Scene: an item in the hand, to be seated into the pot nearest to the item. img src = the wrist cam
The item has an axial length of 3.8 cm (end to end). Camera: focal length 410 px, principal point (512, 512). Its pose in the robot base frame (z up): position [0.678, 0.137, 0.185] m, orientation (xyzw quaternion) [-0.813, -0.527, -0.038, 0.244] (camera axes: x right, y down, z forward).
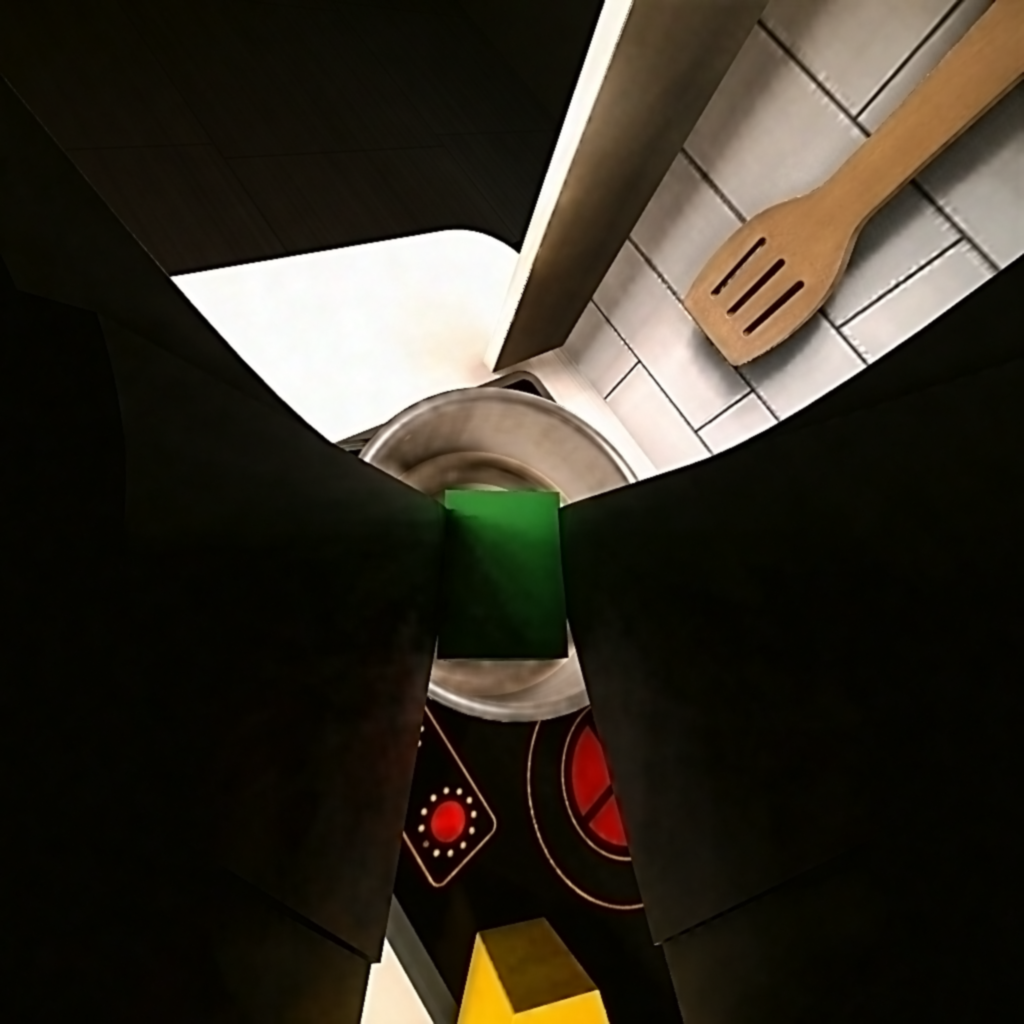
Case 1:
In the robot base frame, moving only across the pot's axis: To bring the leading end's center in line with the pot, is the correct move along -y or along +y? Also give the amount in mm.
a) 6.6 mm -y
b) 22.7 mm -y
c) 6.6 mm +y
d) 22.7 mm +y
d
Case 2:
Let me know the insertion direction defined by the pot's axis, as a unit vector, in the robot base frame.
[0.00, 0.00, -1.00]
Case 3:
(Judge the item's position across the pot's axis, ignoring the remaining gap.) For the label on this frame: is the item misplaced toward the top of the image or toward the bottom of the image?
Bottom
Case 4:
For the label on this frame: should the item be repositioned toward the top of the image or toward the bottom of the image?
Top
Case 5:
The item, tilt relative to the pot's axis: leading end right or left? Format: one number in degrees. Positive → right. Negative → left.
+15
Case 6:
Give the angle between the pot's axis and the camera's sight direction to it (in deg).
28 degrees
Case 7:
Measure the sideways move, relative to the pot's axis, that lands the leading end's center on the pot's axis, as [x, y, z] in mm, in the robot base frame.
[-17.6, 22.7, 0.0]
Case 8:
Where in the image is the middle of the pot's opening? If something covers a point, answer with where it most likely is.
(521, 529)
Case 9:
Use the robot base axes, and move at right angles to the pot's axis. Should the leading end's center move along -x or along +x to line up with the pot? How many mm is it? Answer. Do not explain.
-x, 17.6 mm
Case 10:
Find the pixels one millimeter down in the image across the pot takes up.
2.7
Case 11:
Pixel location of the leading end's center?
(496, 597)
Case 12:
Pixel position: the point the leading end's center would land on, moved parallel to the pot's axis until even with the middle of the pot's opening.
(487, 602)
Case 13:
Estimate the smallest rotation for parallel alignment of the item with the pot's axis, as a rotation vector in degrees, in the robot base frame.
[-13, 6, 0]
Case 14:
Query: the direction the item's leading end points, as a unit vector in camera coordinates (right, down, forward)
[-0.07, 0.35, 0.93]
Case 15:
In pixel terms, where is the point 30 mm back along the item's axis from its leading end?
(501, 576)
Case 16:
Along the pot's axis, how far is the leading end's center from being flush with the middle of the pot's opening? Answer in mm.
10.1 mm
